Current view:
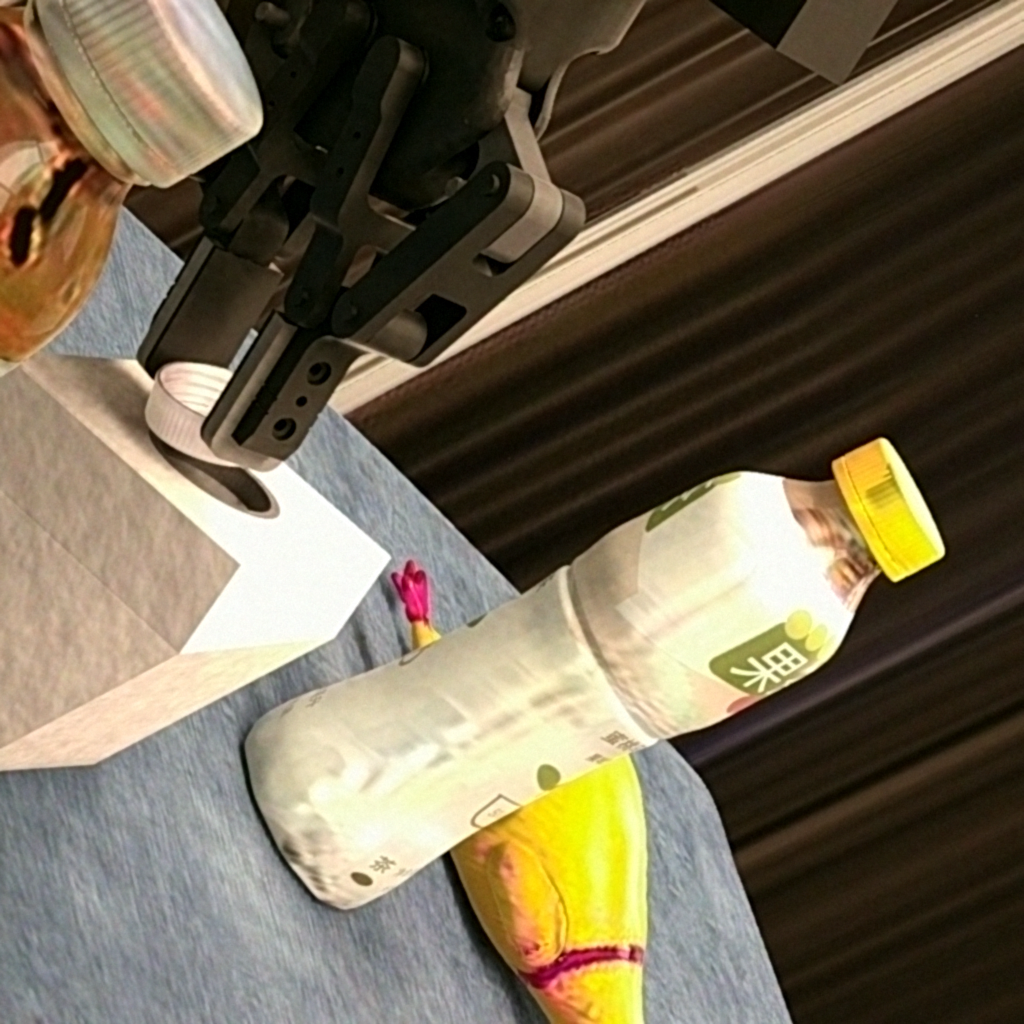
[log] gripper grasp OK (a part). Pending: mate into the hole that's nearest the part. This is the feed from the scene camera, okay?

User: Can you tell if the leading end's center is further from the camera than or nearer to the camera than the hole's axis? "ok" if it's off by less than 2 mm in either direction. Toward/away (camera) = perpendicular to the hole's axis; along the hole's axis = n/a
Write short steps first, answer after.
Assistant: Leading end at [205, 434], hole at [215, 471]
Gap along the axis ≈ 6.6 mm
Pushed straight in, it lands at [191, 456]
Its miss has a component of 0.8 px nearer to the camera
Scale that way ≈ 1.18 px/mm
Offset = 0.8 / 1.18 = 0.7 mm
Answer: ok
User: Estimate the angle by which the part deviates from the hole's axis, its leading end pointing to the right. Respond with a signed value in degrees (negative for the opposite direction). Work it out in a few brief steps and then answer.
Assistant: Leading end at [205, 434]
10 mm back along its center line: [218, 399]
If it were straight, that would be at [227, 402]
The difference has a component of 9.0 px to the left
At about 4.12 px/mm, that's 9.0 / 4.12 = 2.2 mm
Its rear end leans asin(2.2 / 10) = 13° that way, so its leading end points to the right
Answer: 13
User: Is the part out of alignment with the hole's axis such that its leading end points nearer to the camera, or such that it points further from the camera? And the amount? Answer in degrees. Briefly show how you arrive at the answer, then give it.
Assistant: Leading end at [205, 434]
10 mm back along its center line: [218, 399]
If it were straight, that would be at [227, 402]
The difference has a component of 1.6 px nearer to the camera
At about 1.1 px/mm, that's 1.6 / 1.1 = 1.5 mm
Its rear end leans asin(1.5 / 10) = 9° that way, so its leading end points further from the camera
Answer: Further, 9°
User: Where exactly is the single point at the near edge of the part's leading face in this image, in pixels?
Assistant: [191, 458]
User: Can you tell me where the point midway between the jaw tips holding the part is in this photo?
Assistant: [214, 396]
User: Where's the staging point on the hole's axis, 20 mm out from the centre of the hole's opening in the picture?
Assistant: [259, 406]
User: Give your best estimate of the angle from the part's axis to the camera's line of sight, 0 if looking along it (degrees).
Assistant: 66°
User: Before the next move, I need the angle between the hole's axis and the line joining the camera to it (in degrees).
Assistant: 73°
